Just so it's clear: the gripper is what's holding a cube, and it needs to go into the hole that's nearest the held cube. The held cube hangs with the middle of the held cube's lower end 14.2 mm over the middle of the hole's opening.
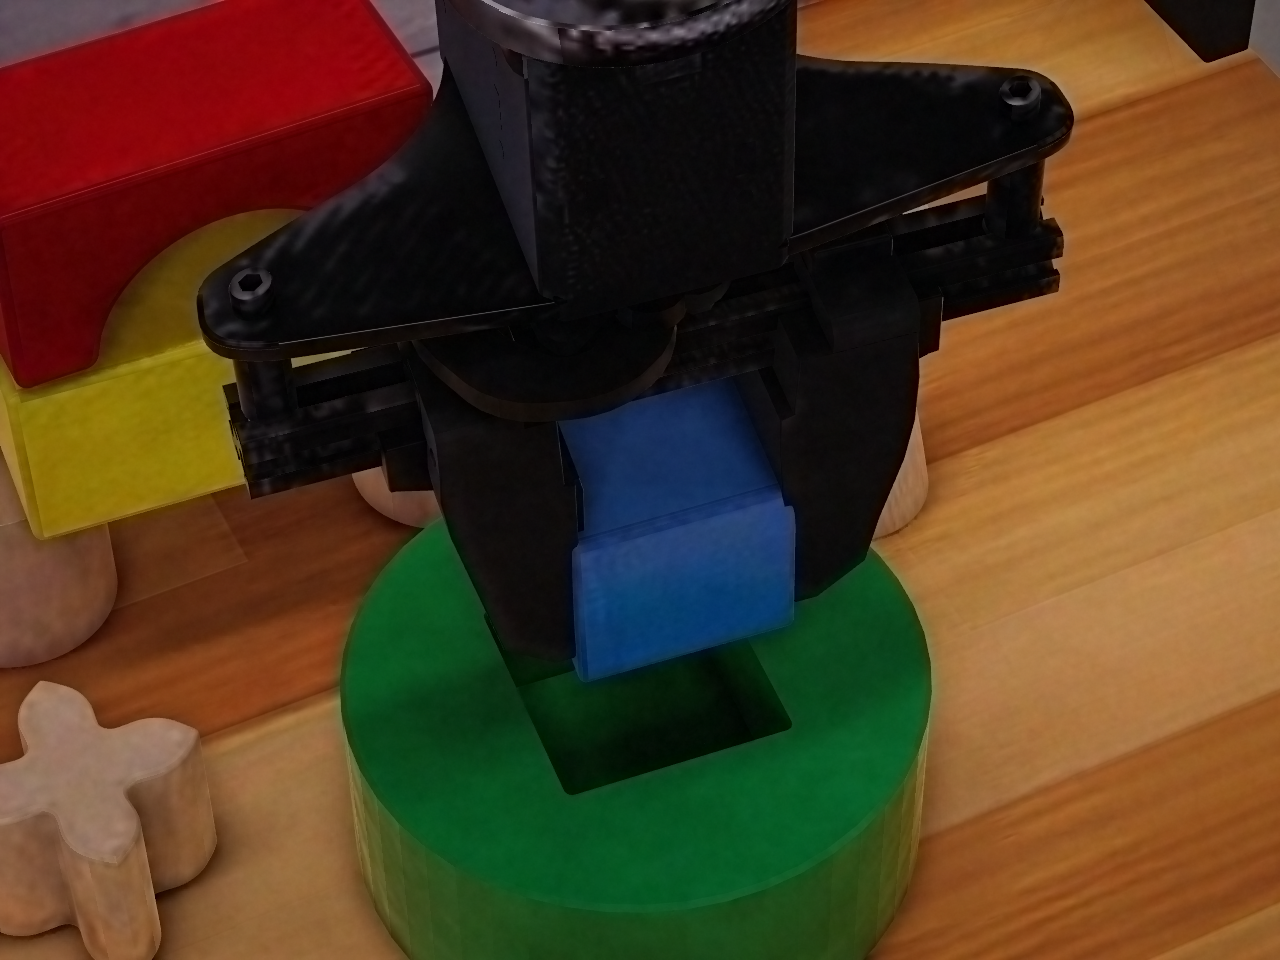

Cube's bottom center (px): (651, 565)
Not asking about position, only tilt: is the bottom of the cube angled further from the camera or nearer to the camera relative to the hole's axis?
Further
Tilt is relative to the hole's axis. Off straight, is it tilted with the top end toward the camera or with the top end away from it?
Top toward
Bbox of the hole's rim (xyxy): [481, 549, 794, 797]
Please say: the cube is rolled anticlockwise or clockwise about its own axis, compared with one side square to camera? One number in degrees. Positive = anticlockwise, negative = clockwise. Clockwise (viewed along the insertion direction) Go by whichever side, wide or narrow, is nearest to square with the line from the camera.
+16
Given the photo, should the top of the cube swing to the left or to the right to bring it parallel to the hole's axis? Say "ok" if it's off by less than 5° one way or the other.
ok
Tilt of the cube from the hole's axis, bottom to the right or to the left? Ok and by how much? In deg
Right, 1°
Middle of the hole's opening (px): (635, 669)
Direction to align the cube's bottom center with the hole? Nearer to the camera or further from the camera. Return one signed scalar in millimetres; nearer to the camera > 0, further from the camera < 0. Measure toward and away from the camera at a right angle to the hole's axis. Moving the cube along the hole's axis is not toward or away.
+5
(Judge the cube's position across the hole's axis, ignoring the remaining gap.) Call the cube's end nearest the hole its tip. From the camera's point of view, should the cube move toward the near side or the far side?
Toward the near side.
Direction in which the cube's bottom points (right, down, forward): [0.03, 0.62, 0.78]
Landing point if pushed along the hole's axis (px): (652, 637)
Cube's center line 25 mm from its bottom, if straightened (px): (650, 430)
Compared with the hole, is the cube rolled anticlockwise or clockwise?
Clockwise
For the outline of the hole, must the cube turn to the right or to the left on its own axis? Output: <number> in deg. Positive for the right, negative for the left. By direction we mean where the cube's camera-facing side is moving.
+3
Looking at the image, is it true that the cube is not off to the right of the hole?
No
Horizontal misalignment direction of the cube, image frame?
right
